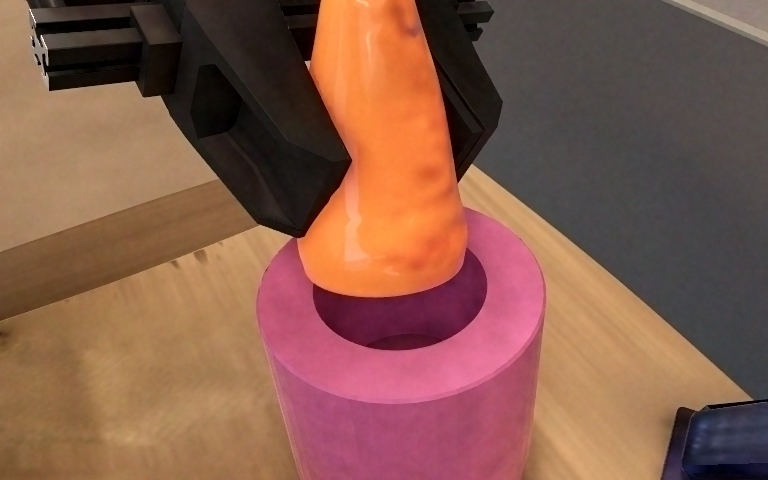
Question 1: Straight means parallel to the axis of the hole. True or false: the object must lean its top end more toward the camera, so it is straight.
True

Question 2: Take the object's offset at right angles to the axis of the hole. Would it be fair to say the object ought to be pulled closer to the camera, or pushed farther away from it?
pushed

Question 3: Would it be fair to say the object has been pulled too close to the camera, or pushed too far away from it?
pulled

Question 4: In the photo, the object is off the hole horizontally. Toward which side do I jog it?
The right side
